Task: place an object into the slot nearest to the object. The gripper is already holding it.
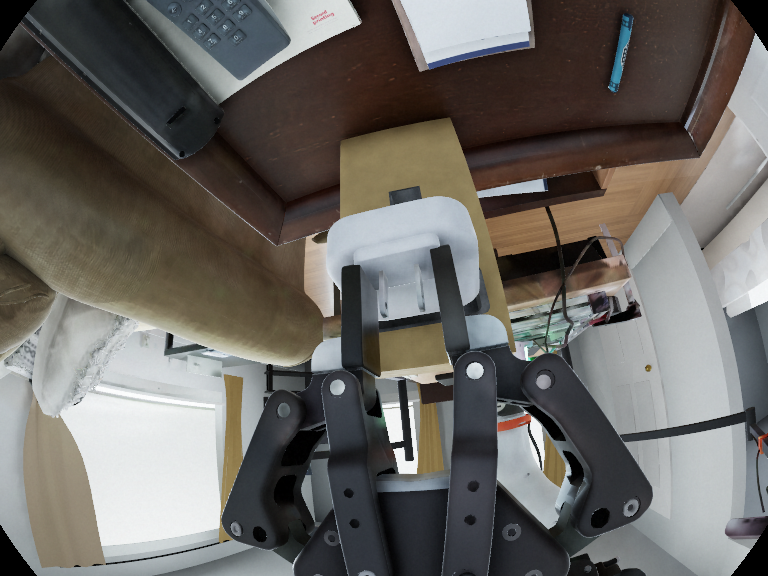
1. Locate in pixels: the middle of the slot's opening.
(420, 300)
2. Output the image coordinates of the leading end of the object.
(418, 297)
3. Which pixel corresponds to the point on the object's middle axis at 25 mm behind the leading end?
(409, 273)
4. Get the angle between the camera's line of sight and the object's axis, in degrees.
28 degrees
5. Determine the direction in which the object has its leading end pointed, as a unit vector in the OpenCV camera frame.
[0.26, 0.46, 0.85]
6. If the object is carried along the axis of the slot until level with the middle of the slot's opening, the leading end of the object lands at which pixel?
(421, 304)
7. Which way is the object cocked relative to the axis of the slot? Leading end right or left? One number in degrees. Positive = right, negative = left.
0
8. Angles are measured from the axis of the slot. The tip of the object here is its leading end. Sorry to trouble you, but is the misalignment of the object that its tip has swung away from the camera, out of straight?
No
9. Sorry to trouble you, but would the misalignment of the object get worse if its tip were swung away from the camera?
No
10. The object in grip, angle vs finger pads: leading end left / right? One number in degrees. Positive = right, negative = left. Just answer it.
0
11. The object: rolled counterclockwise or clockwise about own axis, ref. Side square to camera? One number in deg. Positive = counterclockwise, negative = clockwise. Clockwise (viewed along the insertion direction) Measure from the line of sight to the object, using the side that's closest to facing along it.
-13
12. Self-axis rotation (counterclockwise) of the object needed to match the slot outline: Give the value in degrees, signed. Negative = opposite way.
0
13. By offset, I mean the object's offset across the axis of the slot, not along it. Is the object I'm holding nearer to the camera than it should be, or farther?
It's nearer than it should be.
